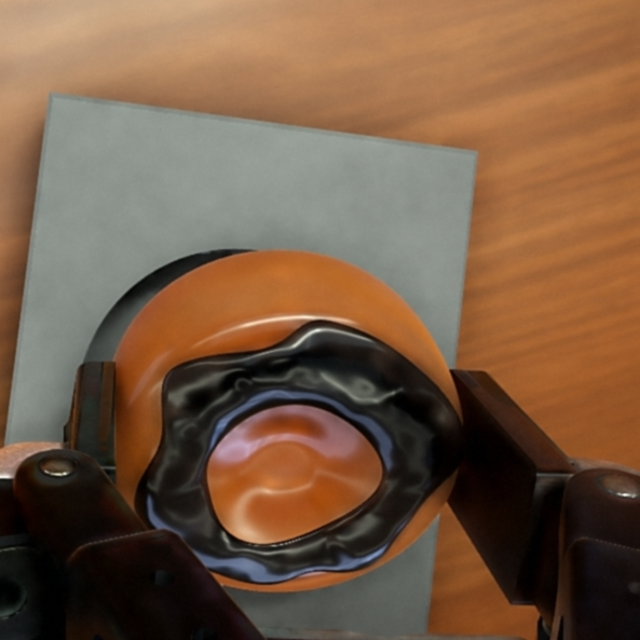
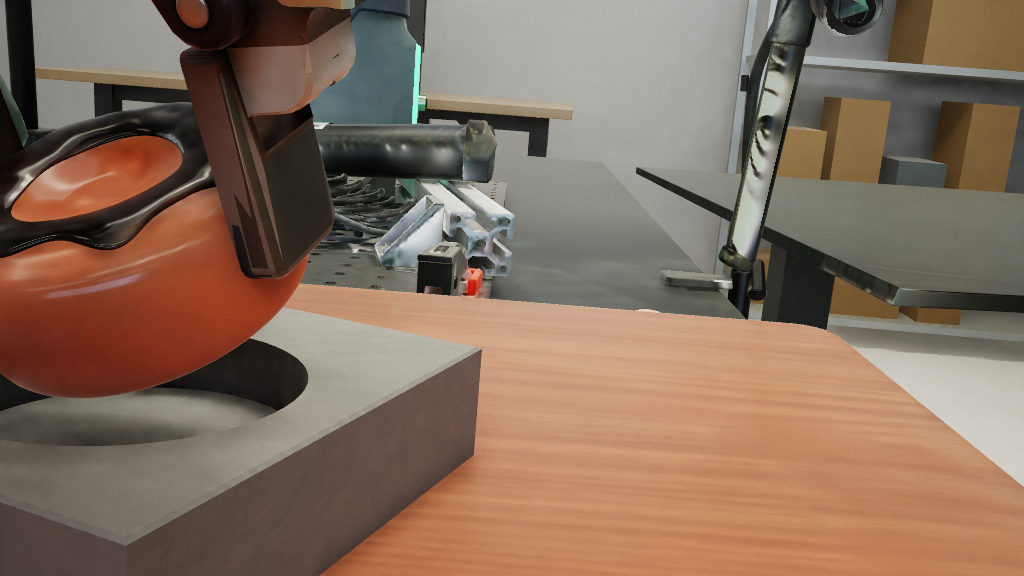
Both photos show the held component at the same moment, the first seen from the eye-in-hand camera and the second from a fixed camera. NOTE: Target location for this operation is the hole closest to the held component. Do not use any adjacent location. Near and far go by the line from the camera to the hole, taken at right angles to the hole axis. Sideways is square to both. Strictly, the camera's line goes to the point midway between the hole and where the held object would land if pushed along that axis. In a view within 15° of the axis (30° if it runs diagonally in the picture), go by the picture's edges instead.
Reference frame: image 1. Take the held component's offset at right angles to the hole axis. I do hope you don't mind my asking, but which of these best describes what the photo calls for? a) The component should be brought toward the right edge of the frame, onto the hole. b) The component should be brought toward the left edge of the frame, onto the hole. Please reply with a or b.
b

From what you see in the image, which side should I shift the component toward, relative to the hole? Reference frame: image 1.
The left

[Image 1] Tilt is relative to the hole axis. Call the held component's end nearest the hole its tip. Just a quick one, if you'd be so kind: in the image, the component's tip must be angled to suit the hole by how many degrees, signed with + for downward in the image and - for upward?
+28°

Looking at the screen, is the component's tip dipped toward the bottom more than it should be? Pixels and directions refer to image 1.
No

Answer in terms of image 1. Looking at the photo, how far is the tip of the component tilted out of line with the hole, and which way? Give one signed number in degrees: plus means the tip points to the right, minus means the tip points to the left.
6°

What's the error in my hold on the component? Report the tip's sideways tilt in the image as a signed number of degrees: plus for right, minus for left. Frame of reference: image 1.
6°

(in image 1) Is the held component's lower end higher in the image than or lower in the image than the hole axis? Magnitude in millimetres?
higher, 5.8 mm
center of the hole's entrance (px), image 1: (236, 409)
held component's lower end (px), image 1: (267, 387)
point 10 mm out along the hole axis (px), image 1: (248, 415)
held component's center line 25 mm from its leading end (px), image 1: (287, 473)
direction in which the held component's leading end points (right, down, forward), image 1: [0.04, -0.44, 0.90]
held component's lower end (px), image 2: (158, 290)
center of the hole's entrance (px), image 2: (127, 375)
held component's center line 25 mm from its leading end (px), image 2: (100, 176)
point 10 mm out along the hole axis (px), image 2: (127, 323)
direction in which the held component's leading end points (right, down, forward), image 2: [0.16, 0.77, 0.62]
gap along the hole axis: 15.3 mm
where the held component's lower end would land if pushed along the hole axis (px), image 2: (158, 369)
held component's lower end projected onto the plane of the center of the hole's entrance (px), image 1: (247, 380)
